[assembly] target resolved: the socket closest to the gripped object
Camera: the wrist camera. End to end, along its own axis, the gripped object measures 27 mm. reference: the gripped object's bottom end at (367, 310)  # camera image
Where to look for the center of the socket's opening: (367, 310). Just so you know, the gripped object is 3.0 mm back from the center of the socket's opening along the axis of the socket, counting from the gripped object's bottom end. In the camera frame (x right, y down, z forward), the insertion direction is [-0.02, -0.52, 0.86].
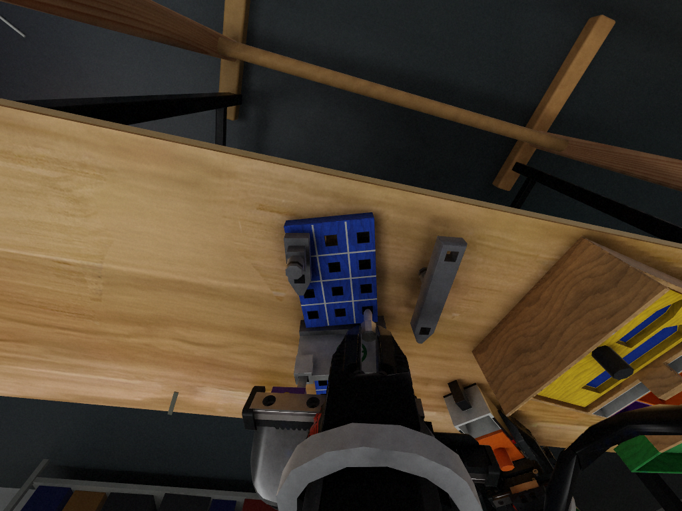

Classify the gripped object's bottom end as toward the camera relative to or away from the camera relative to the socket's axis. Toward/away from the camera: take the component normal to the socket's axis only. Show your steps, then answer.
Leading end at (367, 310), socket at (367, 310)
Gap along the axis ≈ 3.0 mm
Pushed straight in, it lands at (367, 307)
Its miss has a component of 2.3 px toward the camera
Scale that way ≈ 0.94 px/mm
Offset = 2.3 / 0.94 = 2.4 mm
=> toward
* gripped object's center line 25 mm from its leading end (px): (368, 335)
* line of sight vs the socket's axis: 43 degrees
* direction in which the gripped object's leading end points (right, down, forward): [0.05, -0.53, 0.85]
